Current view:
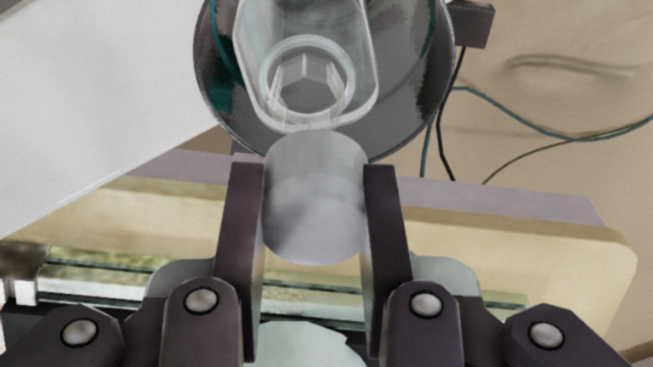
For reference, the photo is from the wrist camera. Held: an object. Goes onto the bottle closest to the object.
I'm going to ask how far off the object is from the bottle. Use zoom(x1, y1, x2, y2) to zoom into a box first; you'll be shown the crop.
zoom(140, 20, 420, 300)
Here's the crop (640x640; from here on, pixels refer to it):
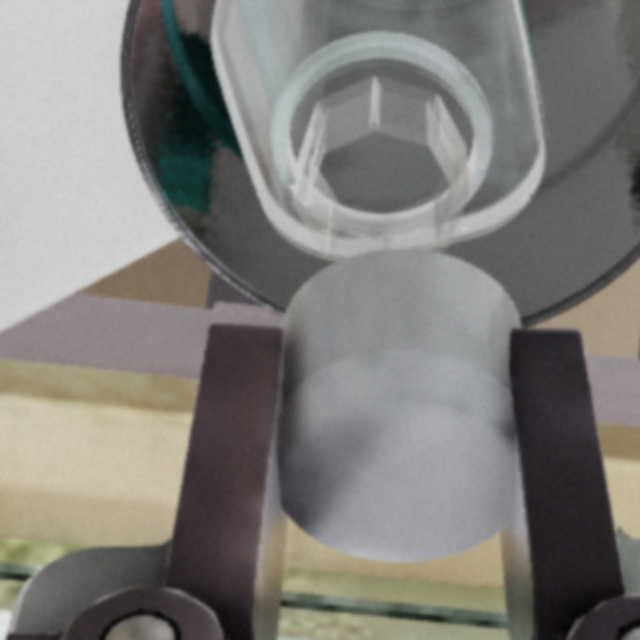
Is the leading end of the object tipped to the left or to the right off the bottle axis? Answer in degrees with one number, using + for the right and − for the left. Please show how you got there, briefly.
Leading end at (402, 334)
10 mm back along its center line: (401, 411)
If it were straight, that would be at (402, 394)
The difference has a component of 0.6 px to the left
At about 10.86 px/mm, that's 0.6 / 10.86 = 0.1 mm
Its back end leans asin(0.1 / 10) = 1° that way, so its leading end points to the right
So: 1
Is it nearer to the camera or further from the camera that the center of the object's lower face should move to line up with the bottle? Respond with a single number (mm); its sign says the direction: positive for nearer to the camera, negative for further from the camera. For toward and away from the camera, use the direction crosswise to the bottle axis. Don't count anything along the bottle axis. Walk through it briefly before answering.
Leading end at (402, 334), bottle at (381, 198)
Gap along the axis ≈ 16.7 mm
Pushed straight on, it lands at (401, 247)
Its miss has a component of 48.4 px further from the camera
Scale that way ≈ 8.4 px/mm
Offset = 48.4 / 8.4 = 5.8 mm
So: 5.8
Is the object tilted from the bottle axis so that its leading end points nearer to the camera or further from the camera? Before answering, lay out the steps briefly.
Leading end at (402, 334)
10 mm back along its center line: (401, 411)
If it were straight, that would be at (402, 394)
The difference has a component of 18.9 px further from the camera
At about 8.82 px/mm, that's 18.9 / 8.82 = 2.1 mm
Its back end leans asin(2.1 / 10) = 12° that way, so its leading end points nearer to the camera
So: nearer
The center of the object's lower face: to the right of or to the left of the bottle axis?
right
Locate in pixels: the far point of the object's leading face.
(401, 413)
